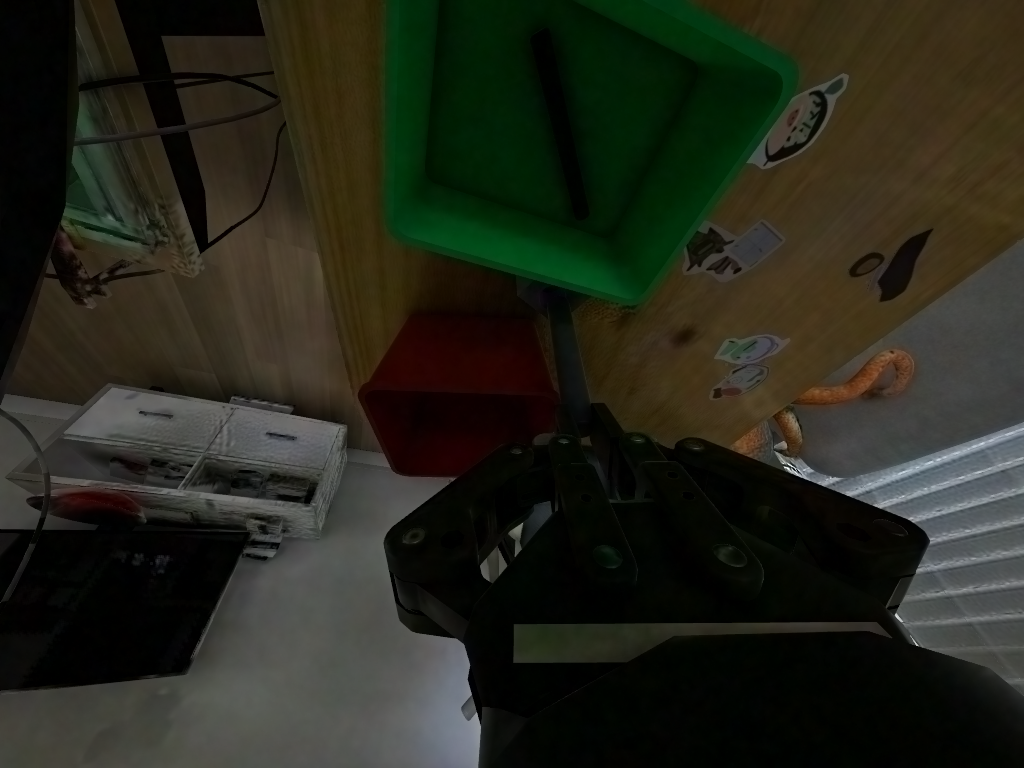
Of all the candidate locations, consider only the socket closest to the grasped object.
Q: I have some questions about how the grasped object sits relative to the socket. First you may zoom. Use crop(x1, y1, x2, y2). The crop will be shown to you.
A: crop(490, 260, 600, 370)
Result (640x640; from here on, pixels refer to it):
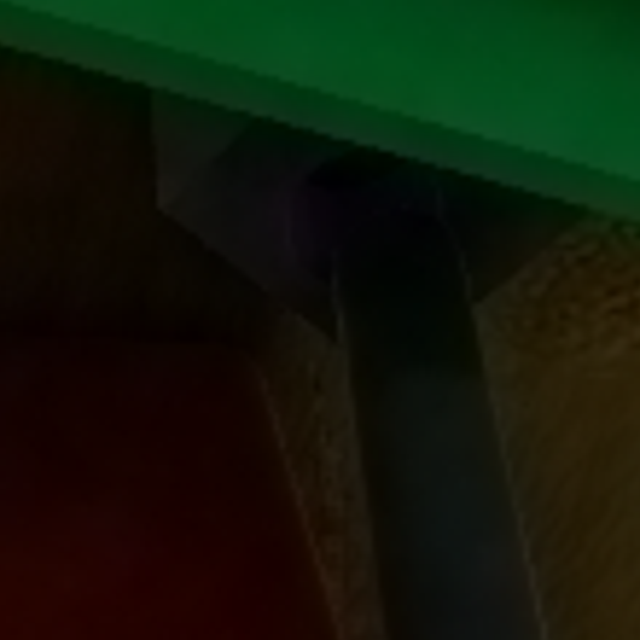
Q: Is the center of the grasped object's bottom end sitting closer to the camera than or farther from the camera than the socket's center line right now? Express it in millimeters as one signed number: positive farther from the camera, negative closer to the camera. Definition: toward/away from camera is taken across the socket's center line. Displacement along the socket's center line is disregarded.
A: +4.2
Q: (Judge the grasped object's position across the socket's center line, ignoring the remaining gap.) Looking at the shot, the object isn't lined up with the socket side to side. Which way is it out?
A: Right
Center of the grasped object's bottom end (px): (394, 256)
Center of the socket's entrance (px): (364, 221)
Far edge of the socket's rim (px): (377, 286)
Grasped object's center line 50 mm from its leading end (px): (446, 545)
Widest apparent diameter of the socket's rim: 164 px
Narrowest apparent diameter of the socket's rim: 134 px
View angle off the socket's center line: 35°
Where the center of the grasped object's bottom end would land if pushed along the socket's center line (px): (392, 244)
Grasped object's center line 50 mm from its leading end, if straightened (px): (450, 535)
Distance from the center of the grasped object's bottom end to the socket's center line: 5.0 mm
